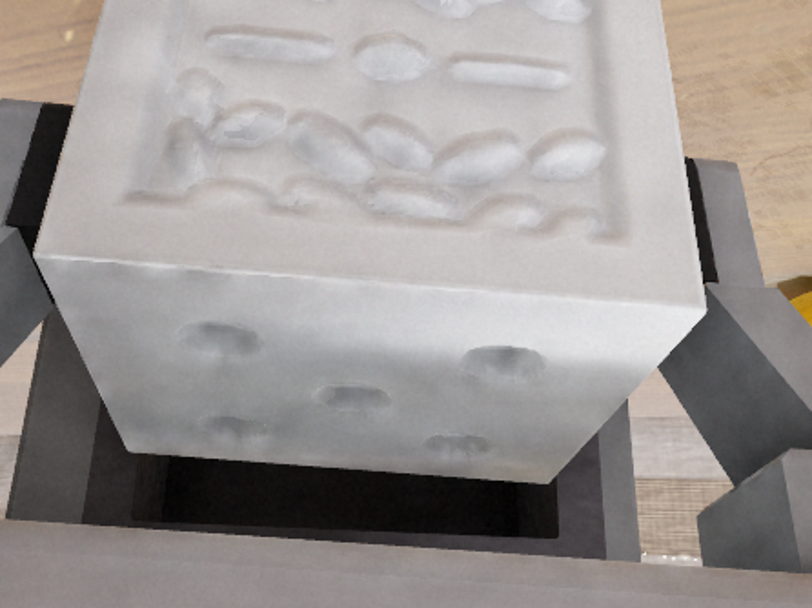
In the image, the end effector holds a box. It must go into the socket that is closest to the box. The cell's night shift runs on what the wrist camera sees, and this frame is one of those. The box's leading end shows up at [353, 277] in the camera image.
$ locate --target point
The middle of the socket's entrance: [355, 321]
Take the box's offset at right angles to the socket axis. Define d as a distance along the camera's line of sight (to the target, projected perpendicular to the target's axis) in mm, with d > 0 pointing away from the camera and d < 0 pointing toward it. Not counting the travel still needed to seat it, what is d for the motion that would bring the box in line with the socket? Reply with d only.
-2.7

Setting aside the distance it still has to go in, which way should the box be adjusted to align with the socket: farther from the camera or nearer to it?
Nearer

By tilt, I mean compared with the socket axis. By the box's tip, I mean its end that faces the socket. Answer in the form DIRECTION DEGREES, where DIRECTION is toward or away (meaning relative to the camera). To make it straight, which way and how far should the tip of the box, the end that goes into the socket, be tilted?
away 7

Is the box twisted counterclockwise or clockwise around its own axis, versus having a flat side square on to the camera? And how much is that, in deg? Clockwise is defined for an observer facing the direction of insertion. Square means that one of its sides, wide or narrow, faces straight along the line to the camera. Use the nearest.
4° counterclockwise

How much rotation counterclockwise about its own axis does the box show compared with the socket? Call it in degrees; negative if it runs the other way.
-2

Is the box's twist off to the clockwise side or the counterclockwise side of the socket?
clockwise
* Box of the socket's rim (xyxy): [129, 136, 559, 539]
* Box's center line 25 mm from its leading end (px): [366, 184]
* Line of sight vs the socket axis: 17°
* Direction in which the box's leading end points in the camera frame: [-0.08, 0.54, 0.84]
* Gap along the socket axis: 0.0118 m
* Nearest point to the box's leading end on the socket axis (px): [359, 296]
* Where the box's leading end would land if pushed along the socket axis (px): [349, 303]
